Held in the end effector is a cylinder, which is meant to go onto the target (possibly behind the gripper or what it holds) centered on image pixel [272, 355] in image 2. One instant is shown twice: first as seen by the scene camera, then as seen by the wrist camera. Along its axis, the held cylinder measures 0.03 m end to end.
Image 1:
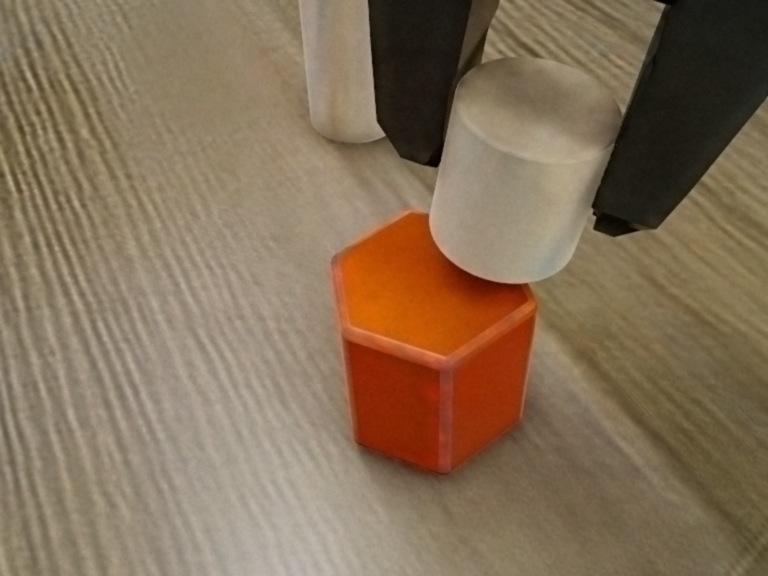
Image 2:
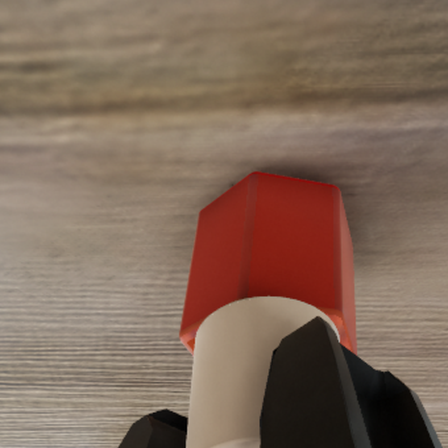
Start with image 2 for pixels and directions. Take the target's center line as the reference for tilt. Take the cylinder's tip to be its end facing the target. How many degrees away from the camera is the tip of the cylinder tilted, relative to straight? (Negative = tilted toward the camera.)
7°
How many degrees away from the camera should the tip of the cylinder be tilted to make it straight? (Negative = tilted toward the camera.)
-7°
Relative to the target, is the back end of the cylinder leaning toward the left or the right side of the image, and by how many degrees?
Toward the right side, 3 degrees
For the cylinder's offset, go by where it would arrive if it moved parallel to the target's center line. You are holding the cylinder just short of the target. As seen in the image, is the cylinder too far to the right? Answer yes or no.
No
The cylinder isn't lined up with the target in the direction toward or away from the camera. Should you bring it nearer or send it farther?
Farther
